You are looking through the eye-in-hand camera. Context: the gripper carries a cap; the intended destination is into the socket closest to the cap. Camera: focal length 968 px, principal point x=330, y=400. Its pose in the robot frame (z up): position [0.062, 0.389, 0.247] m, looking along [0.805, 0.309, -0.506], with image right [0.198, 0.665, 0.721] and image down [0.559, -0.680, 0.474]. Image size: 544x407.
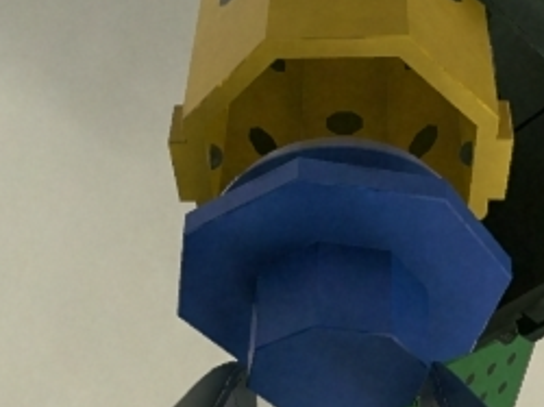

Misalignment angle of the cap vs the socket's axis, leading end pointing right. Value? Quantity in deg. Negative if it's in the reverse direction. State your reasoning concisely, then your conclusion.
Leading end at x=340, y=220
20 mm back along its center line: x=338, y=326
If it were straight, that would be at x=338, y=319
The difference has a component of 0.8 px left
At about 7.05 px/mm, that's 0.8 / 7.05 = 0.1 mm
Its rear end leans asin(0.1 / 20) = 0° that way
Answer: 0
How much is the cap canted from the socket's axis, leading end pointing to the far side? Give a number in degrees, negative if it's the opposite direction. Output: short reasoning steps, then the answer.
Leading end at x=340, y=220
20 mm back along its center line: x=338, y=326
If it were straight, that would be at x=338, y=319
The difference has a component of 7.4 px to the far side
At about 4.58 px/mm, that's 7.4 / 4.58 = 1.6 mm
Its rear end leans asin(1.6 / 20) = 5° that way, so its leading end points to the near side
Answer: -5
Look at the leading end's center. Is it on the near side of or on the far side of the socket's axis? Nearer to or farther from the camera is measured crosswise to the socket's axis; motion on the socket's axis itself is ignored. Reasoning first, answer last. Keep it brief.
Leading end at x=340, y=220, socket at x=340, y=172
Gap along the axis ≈ 5.0 mm
Pushed straight in, it lands at x=340, y=197
Its miss has a component of 25.0 px to the far side
Scale that way ≈ 4.96 px/mm
Offset = 25.0 / 4.96 = 5.0 mm
Answer: Far side
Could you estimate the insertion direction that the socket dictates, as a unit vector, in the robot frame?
[0.02, 0.74, -0.67]
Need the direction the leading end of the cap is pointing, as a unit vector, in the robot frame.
[-0.06, 0.76, -0.65]
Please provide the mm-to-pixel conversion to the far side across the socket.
5.1
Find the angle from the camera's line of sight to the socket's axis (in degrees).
41°
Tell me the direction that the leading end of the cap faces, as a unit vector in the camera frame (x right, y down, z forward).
[0.02, -0.86, 0.52]
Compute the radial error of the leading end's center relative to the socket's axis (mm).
5.0 mm
